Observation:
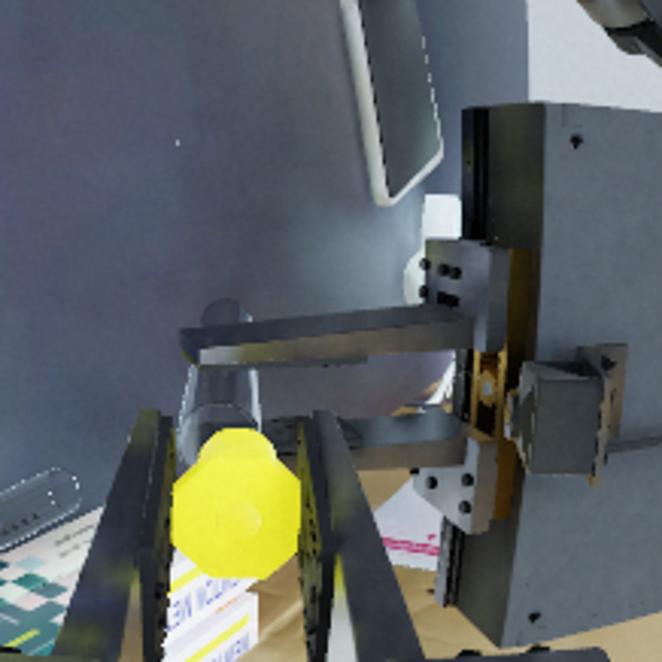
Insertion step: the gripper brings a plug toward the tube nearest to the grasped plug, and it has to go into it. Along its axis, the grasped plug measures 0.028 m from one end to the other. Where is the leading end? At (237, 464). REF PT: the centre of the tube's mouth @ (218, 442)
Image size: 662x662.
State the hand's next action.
Shift the plug 4 mm left. Then slide it straight in.

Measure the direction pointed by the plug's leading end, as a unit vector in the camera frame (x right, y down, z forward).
[0.06, -0.20, 0.98]

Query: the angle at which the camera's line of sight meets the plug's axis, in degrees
20

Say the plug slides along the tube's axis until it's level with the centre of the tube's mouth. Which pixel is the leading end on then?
(237, 441)
